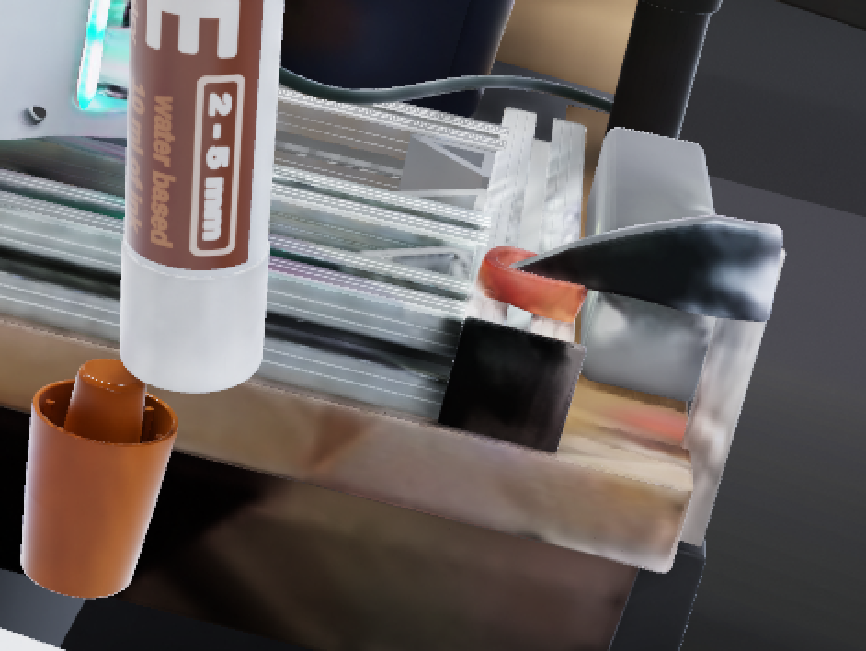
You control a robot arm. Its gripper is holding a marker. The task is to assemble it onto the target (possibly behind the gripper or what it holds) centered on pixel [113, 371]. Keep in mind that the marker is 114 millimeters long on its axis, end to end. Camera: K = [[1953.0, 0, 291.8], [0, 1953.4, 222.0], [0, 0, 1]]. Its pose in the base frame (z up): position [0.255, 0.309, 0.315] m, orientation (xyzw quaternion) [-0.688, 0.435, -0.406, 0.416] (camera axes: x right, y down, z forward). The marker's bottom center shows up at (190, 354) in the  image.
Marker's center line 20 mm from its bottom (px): (197, 213)
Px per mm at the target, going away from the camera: 3.3
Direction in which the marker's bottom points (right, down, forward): [-0.06, 0.88, 0.48]
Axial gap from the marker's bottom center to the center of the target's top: 0.0044 m
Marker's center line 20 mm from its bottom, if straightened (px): (220, 205)
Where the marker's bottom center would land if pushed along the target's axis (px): (184, 385)
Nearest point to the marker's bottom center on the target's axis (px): (119, 339)

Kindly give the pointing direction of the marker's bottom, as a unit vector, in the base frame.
[0.19, -0.08, -0.98]

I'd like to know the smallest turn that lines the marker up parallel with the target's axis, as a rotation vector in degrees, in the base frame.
[4, 11, 0]

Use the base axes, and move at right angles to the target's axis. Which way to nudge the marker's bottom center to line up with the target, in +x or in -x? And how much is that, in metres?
0.0022 m -x

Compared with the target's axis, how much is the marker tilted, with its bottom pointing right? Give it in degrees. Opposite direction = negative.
7

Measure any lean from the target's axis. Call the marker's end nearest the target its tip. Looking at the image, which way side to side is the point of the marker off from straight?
Right

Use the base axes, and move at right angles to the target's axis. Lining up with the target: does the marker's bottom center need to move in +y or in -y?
+y

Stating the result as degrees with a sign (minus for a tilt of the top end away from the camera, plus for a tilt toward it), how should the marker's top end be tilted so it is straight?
-9°

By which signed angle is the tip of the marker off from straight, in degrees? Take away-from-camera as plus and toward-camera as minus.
+9°

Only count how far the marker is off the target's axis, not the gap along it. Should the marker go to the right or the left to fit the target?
It should go to the left.

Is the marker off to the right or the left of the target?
It's off to the right.

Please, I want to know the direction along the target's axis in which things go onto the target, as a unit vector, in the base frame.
[0.00, 0.00, -1.00]
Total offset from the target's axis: 0.0091 m
